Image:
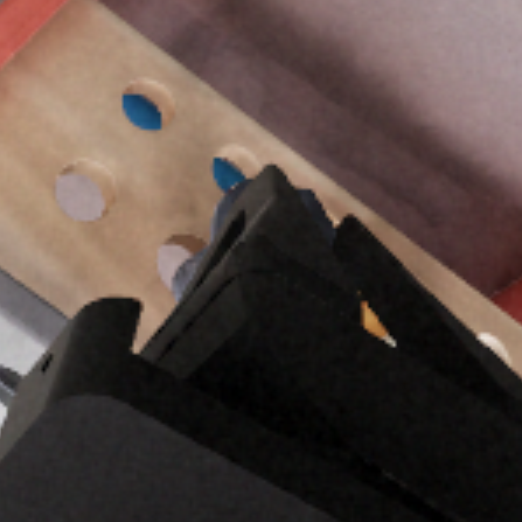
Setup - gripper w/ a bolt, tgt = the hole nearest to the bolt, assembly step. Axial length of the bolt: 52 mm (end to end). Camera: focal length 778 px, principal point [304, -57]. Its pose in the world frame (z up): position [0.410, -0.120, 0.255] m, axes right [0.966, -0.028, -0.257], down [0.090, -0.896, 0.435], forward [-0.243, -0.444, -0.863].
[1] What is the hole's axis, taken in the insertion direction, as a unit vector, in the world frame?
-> [-0.60, -0.78, -0.16]
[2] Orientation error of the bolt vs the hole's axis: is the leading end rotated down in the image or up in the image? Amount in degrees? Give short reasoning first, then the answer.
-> Leading end at [194, 288]
10 mm back along its center line: [211, 278]
If it were straight, that would be at [210, 277]
The difference has a component of 0.8 px down in the image
At about 3.88 px/mm, that's 0.8 / 3.88 = 0.2 mm
Its back end leans asin(0.2 / 10) = 1° that way, so its leading end points up in the image
So: Up, 1°
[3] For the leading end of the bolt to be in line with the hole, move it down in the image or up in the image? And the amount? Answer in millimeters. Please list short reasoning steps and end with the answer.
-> Leading end at [194, 288], hole at [186, 264]
Gap along the axis ≈ 0.6 mm
Pushed straight in, it lands at [193, 289]
Its miss has a component of 23.7 px down in the image
Scale that way ≈ 3.73 px/mm
Offset = 23.7 / 3.73 = 6.4 mm
So: Up, 6.4 mm
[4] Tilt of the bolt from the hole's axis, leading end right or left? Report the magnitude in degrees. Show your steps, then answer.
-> Leading end at [194, 288]
10 mm back along its center line: [211, 278]
If it were straight, that would be at [210, 277]
The difference has a component of 1.0 px right
At about 3.46 px/mm, that's 1.0 / 3.46 = 0.3 mm
Its back end leans asin(0.3 / 10) = 2° that way, so its leading end points left
So: Left, 2°
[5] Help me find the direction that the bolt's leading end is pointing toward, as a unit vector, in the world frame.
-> [-0.63, -0.76, -0.17]
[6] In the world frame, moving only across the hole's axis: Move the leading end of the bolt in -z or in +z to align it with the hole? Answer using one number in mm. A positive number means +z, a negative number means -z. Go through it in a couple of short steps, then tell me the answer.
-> Move right ≈ -2.8 mm, along [0.76, -0.51, -0.40]
Move down in the image ≈ -6.3 mm, along [0.23, -0.36, 0.90]
z: -2.8 × -0.4 + -6.3 × 0.9 = -4.6 mm
So: -4.6
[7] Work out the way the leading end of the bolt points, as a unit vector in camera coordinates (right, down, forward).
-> [-0.54, 0.55, 0.63]
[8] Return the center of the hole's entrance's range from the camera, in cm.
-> 23.7 cm
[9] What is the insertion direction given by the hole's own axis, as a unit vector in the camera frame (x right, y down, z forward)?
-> [-0.52, 0.58, 0.63]
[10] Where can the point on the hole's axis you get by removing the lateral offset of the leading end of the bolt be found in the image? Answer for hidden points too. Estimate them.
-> [187, 263]
